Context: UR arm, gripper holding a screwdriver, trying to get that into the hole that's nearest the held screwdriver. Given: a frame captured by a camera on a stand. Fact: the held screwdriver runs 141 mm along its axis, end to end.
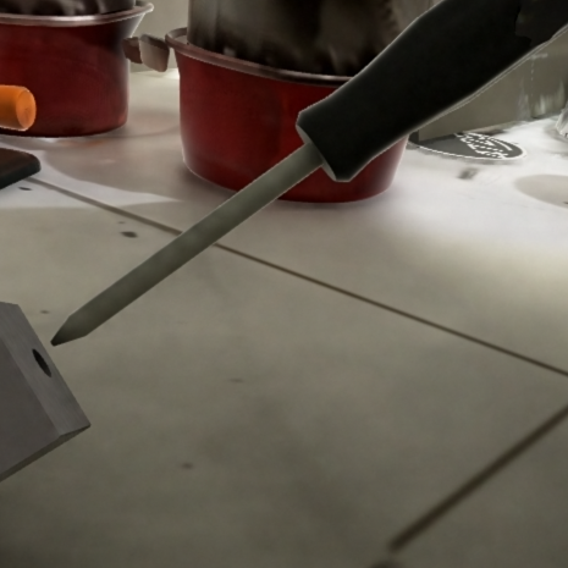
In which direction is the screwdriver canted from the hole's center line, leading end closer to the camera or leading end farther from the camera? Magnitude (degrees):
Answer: farther, 1°
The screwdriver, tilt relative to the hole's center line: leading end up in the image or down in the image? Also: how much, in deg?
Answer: down, 5°
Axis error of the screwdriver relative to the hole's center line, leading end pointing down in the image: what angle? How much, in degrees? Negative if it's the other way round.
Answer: +5
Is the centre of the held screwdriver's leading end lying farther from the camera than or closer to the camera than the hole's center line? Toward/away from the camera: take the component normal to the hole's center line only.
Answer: farther
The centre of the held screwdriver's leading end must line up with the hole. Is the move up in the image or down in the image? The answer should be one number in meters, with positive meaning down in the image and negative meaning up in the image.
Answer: +0.002
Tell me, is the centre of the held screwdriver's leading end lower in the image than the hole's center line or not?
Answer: no
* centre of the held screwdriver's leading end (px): (52, 344)
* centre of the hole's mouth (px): (41, 362)
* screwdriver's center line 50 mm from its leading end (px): (267, 188)
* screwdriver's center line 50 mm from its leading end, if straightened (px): (278, 206)
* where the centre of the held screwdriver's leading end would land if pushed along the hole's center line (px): (38, 352)
